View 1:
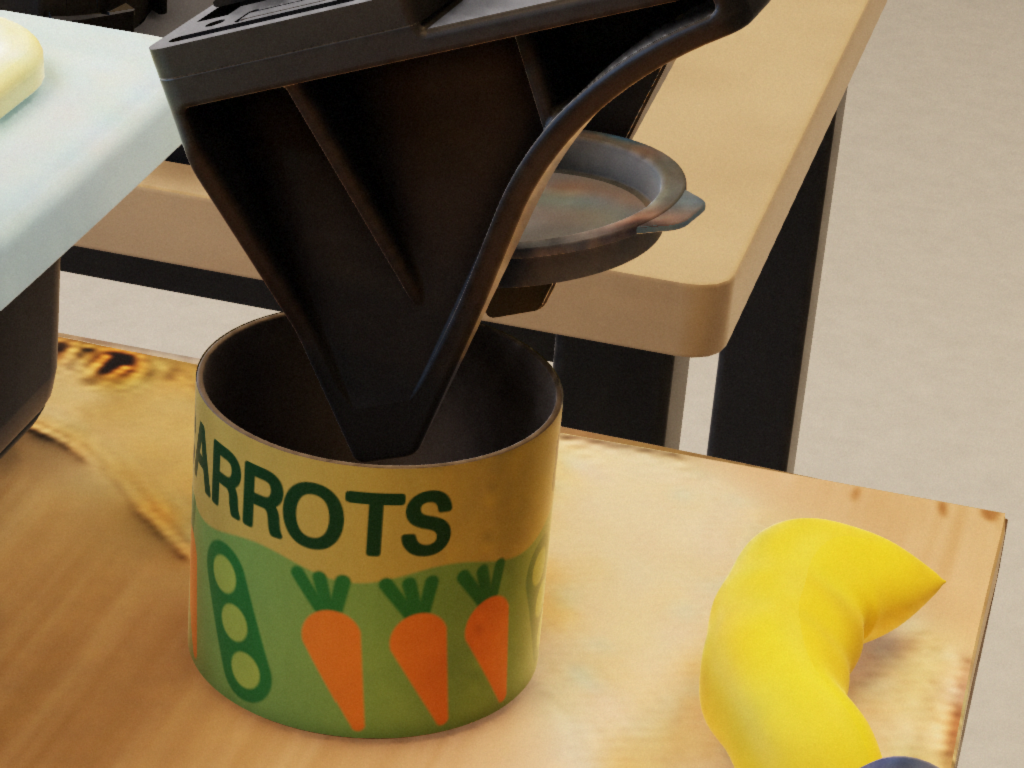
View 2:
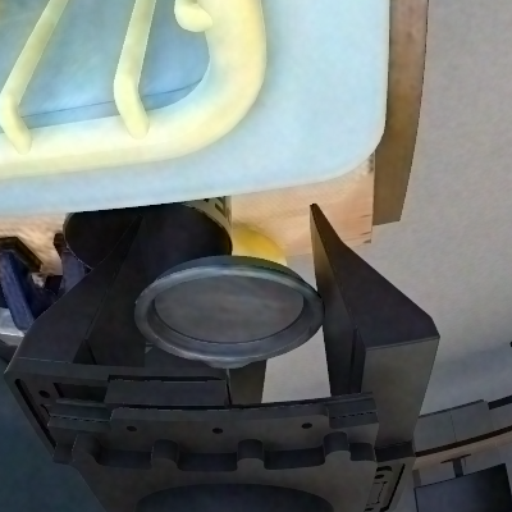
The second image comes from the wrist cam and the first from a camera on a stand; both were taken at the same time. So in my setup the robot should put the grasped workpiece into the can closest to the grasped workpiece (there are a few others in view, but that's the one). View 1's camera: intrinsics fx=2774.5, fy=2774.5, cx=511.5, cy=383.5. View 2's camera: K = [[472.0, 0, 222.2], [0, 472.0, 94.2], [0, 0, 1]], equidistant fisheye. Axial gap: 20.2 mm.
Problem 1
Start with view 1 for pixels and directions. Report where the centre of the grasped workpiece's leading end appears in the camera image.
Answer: (501, 229)
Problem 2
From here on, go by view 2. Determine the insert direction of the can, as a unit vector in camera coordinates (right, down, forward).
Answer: [-0.01, -0.63, 0.78]
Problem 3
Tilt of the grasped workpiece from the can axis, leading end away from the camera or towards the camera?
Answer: away
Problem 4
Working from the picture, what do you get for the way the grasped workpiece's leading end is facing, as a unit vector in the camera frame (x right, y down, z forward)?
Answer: [0.00, -0.52, 0.85]
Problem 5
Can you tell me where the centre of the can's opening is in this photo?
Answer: (146, 247)
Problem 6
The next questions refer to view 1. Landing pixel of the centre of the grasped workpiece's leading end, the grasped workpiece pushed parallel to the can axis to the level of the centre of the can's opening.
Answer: (493, 329)
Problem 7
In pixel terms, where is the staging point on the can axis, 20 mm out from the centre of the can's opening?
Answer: (387, 278)
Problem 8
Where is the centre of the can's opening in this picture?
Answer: (380, 381)
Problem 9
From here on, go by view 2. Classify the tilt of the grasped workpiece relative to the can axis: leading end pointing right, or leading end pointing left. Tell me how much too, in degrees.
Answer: 1° right
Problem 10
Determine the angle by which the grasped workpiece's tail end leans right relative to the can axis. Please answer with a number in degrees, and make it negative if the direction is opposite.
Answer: -1
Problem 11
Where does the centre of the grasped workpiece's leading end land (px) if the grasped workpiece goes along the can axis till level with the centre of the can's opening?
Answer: (228, 257)
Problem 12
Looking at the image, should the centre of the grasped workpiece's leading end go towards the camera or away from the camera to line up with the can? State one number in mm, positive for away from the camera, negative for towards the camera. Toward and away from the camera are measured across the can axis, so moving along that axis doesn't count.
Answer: -4.5
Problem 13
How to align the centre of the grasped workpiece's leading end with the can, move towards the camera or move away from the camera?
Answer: towards
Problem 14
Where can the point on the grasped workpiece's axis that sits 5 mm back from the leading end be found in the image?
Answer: (229, 315)
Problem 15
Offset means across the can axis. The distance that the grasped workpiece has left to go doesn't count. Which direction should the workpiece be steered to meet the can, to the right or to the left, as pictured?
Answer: It should be steered to the left.
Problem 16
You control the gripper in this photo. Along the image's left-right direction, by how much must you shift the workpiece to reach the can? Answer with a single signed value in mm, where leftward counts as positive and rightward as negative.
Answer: +31.3 mm
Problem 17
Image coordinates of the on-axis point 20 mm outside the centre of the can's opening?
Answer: (141, 294)
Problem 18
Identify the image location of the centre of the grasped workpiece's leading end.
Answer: (229, 304)
